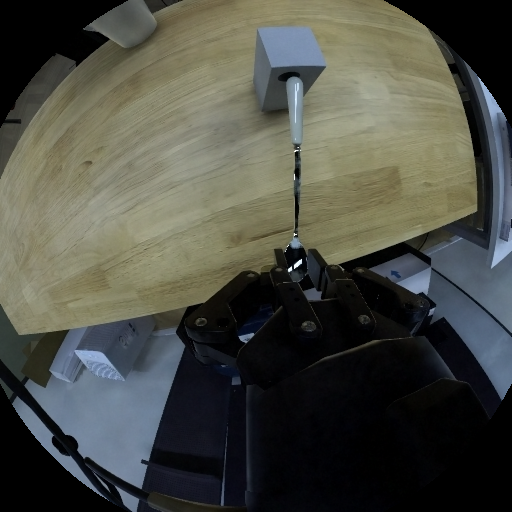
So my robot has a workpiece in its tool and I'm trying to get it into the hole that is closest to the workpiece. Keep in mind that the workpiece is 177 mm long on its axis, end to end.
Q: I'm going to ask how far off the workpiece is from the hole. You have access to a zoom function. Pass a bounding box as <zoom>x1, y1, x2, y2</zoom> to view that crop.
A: <zoom>240, 40, 340, 140</zoom>
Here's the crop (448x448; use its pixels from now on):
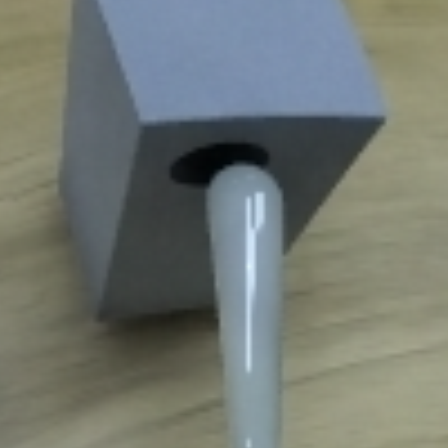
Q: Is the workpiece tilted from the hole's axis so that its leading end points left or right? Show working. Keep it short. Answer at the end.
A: Leading end at (242, 166)
50 mm back along its center line: (254, 407)
If it were straight, that would be at (311, 404)
The difference has a component of 55.9 px left
At about 5.67 px/mm, that's 55.9 / 5.67 = 9.9 mm
Its back end leans asin(9.9 / 50) = 11° that way, so its leading end points right
Final answer: Right
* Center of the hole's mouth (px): (219, 165)
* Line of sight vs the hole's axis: 62 deg
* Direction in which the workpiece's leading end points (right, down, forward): [-0.02, -0.92, -0.40]
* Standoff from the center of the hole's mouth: 2.5 mm
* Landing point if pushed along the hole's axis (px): (239, 156)
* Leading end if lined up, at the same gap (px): (222, 175)
